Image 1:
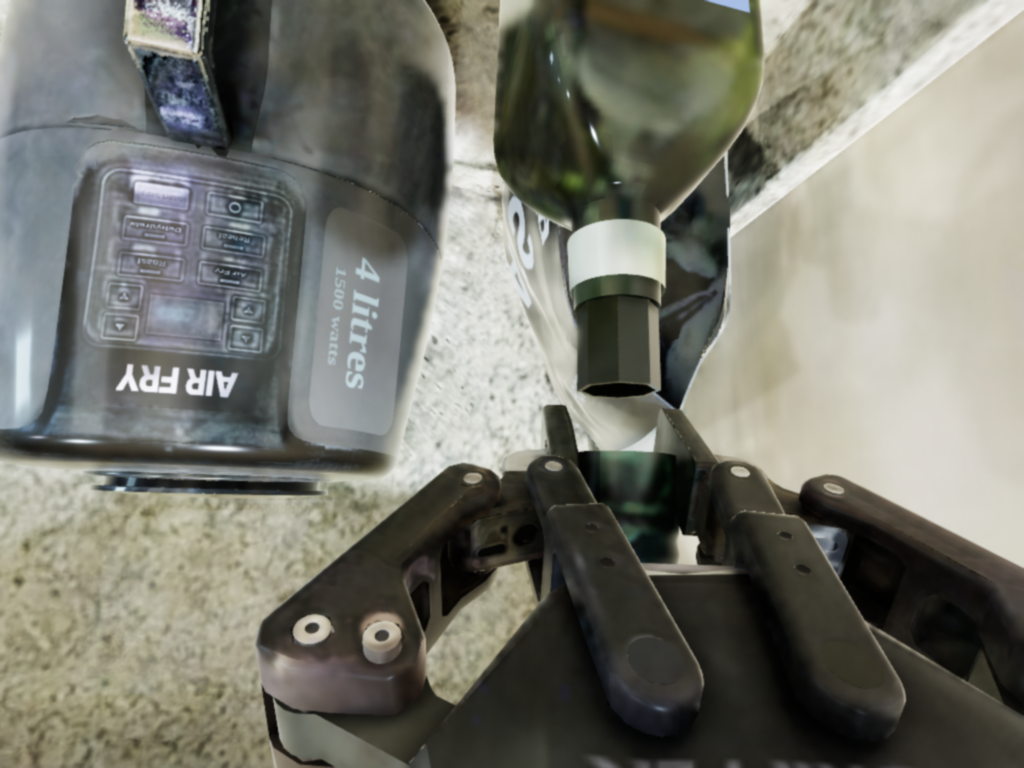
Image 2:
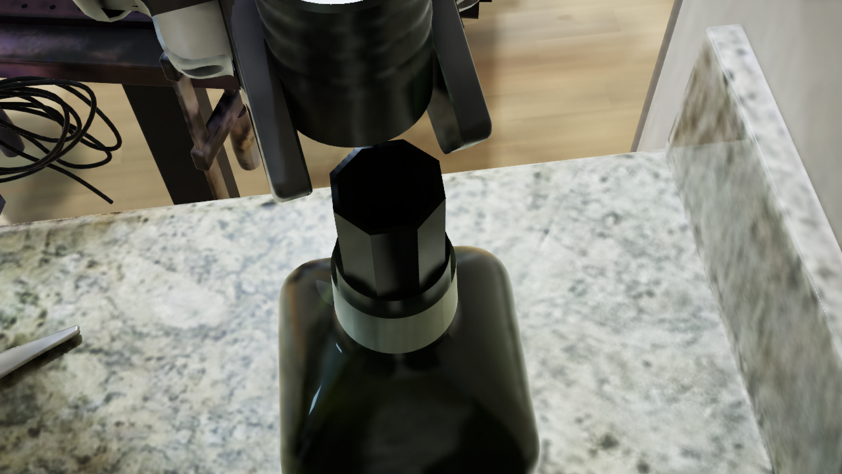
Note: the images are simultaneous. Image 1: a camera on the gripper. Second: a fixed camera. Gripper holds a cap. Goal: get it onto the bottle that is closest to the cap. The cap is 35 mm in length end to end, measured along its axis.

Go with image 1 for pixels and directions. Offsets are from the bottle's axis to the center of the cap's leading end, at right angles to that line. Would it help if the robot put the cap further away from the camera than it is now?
Yes
